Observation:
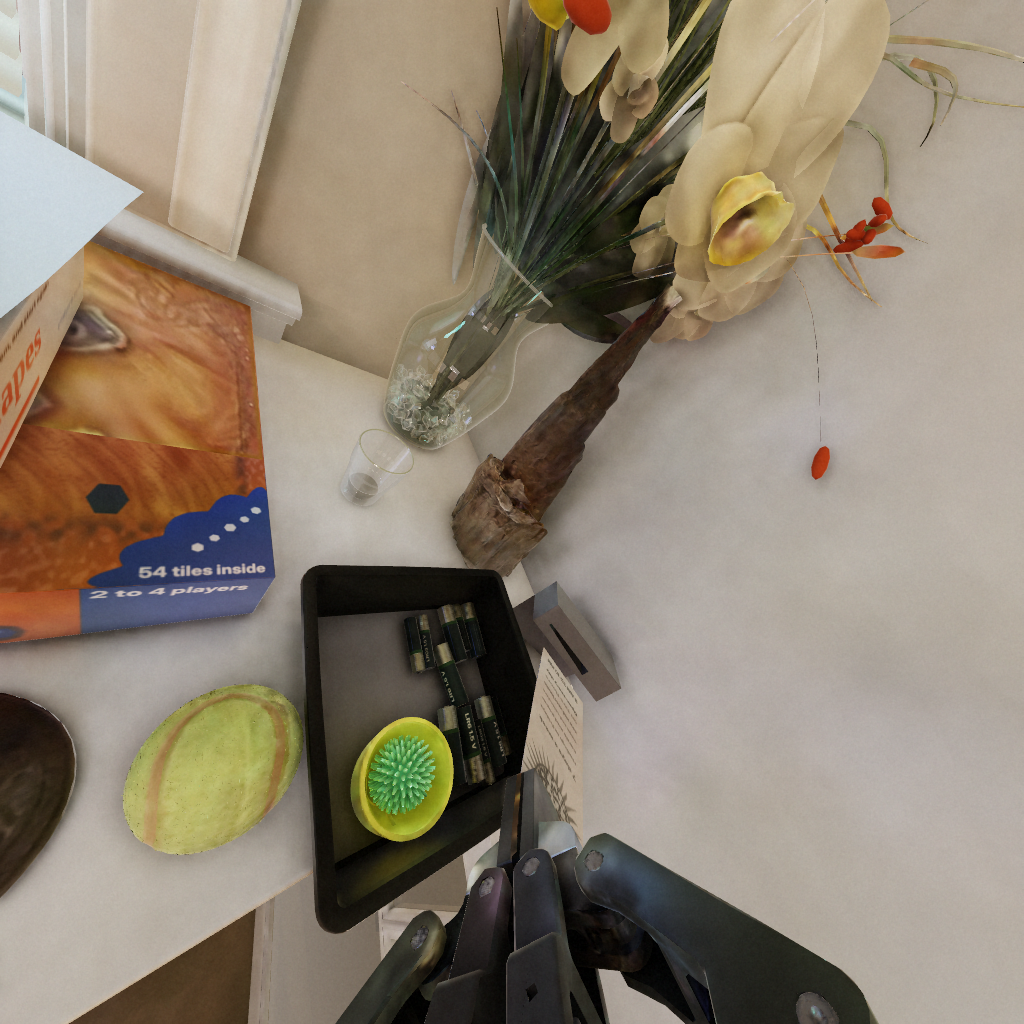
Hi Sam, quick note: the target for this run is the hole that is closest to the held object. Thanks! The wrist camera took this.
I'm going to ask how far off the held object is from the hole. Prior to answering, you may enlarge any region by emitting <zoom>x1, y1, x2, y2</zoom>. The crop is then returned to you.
<zoom>370, 550, 750, 930</zoom>
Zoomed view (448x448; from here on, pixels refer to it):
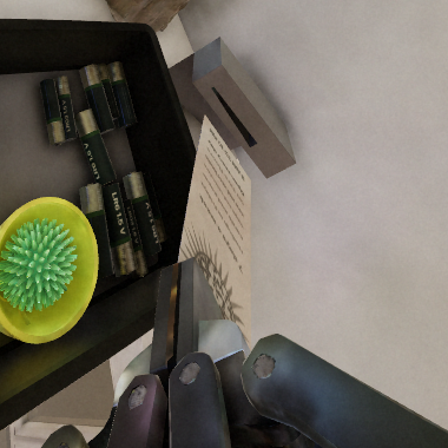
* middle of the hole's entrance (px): (234, 116)
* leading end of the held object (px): (227, 147)
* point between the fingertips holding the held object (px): (191, 290)
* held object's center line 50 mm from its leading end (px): (225, 186)
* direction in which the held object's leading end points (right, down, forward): [0.17, 0.01, 0.99]
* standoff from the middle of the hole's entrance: 32.0 mm
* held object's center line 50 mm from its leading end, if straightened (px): (231, 208)
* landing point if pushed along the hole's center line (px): (225, 118)
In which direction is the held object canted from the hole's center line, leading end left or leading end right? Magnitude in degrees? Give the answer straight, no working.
right, 3 degrees
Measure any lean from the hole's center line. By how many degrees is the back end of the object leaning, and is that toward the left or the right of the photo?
3°, toward the left.
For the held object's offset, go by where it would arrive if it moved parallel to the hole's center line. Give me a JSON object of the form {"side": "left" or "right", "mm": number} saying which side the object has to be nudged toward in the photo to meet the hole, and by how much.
{"side": "right", "mm": 6.6}
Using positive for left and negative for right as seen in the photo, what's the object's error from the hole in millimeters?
+6.6 mm
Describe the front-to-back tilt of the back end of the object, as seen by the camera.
Leaning toward the camera
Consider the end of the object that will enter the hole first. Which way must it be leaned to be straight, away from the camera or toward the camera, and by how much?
Toward the camera, 15°
